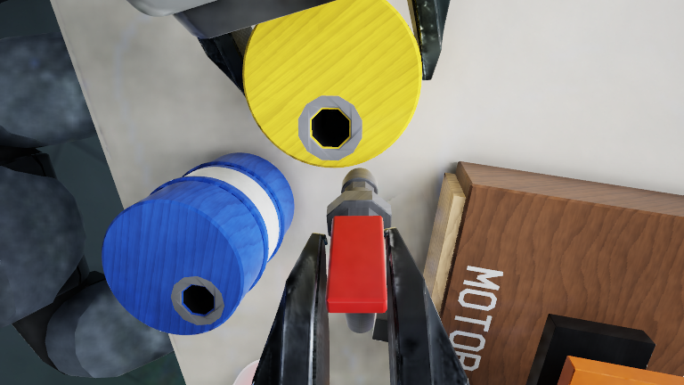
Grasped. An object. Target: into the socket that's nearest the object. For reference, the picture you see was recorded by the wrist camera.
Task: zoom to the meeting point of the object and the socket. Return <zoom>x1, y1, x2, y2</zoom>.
<zoom>220, 40, 450, 270</zoom>
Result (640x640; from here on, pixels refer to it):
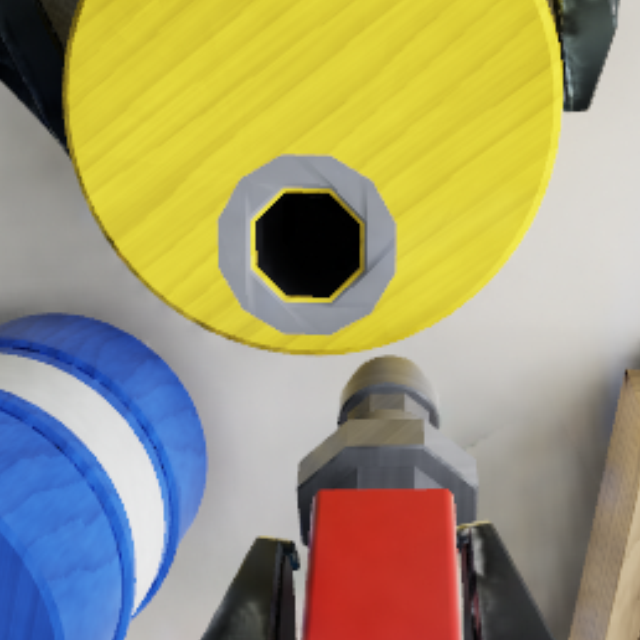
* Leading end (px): (389, 386)
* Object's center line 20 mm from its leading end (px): (387, 492)
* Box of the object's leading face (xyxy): [347, 351, 431, 420]
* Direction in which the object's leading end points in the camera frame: [0.04, -0.60, 0.80]

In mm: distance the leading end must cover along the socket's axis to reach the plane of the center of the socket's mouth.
Hard to tell when looking along the axis: roughly 0 to 15 mm. A look from the side would settle it.
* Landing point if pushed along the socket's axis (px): (392, 378)

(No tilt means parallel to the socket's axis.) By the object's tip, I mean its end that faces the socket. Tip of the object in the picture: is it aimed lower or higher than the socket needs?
higher

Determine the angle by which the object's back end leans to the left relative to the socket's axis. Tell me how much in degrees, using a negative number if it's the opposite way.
-4.6

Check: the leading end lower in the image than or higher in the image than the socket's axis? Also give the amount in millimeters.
16.2 mm lower

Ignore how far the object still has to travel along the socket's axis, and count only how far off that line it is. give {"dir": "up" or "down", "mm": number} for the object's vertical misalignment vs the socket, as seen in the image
{"dir": "down", "mm": 16.2}
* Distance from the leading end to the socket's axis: 19.4 mm
